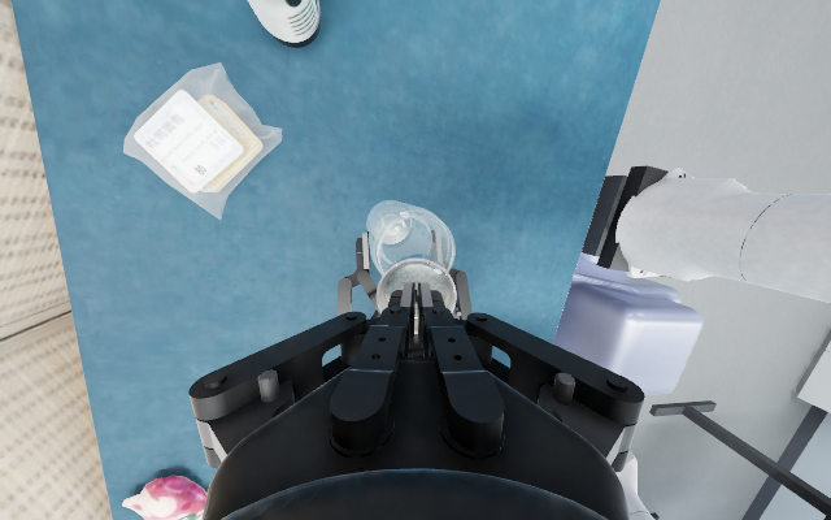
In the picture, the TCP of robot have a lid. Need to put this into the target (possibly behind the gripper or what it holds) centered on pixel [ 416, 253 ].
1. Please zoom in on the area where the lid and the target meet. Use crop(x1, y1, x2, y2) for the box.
crop(350, 180, 530, 360)
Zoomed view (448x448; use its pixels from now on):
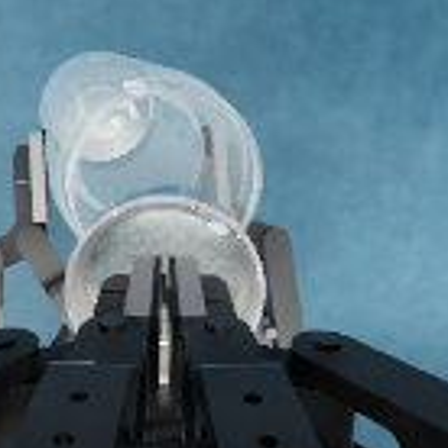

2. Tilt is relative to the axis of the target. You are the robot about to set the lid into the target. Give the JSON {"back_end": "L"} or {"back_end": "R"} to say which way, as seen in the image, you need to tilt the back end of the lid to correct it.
{"back_end": "R"}

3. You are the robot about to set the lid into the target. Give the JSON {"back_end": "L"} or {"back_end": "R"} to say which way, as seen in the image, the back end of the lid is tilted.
{"back_end": "L"}

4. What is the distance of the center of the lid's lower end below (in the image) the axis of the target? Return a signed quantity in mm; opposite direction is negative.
+19.5

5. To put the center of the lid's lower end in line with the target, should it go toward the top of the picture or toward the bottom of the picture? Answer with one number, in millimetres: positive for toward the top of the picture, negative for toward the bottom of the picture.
+19.5
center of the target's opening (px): [165, 184]
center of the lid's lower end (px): [164, 263]
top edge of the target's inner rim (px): [166, 94]
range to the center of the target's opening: 19.1 cm
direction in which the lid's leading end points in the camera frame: [0.01, -0.25, 0.97]

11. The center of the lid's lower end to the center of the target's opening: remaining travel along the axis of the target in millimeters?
Can't tell exactly at this size: about 1 to 21 mm. A closer look would settle it.
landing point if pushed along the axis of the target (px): [154, 246]
